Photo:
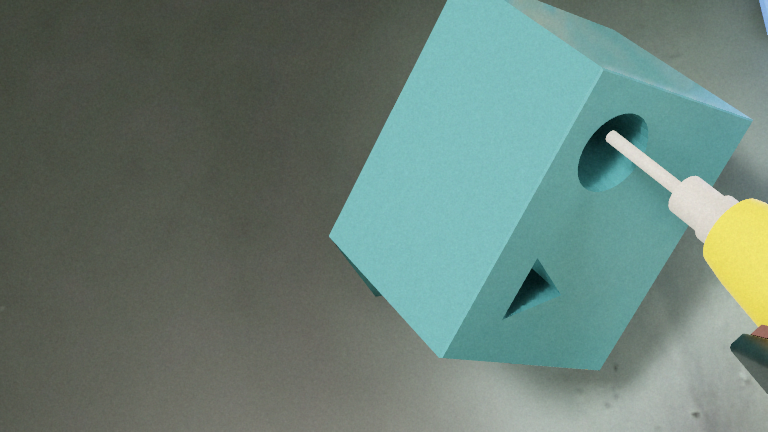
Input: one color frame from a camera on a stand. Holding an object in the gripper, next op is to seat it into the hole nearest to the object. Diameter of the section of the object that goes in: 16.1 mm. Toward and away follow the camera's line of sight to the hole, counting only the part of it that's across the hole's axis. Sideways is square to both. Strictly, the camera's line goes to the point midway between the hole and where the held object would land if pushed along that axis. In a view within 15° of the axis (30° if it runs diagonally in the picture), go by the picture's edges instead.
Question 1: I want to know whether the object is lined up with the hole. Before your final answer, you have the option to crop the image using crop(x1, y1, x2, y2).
crop(448, 0, 768, 320)
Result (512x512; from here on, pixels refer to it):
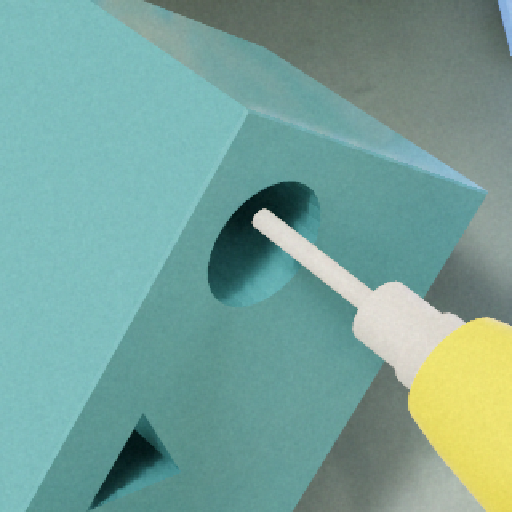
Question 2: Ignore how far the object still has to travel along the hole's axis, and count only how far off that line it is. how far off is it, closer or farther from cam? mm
closer, 7.4 mm
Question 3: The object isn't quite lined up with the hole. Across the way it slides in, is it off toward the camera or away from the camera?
toward
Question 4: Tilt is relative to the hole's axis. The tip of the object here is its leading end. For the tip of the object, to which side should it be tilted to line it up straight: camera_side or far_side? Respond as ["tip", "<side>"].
["tip", "far_side"]
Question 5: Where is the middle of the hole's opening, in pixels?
[264, 245]
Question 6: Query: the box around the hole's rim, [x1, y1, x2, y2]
[207, 181, 320, 307]
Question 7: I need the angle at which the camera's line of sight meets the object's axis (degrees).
55
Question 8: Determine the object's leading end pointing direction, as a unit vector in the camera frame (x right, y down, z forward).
[-0.53, -0.55, 0.64]
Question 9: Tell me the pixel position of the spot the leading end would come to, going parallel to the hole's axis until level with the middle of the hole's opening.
[251, 210]
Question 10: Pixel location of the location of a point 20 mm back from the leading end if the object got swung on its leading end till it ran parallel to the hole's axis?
[357, 290]
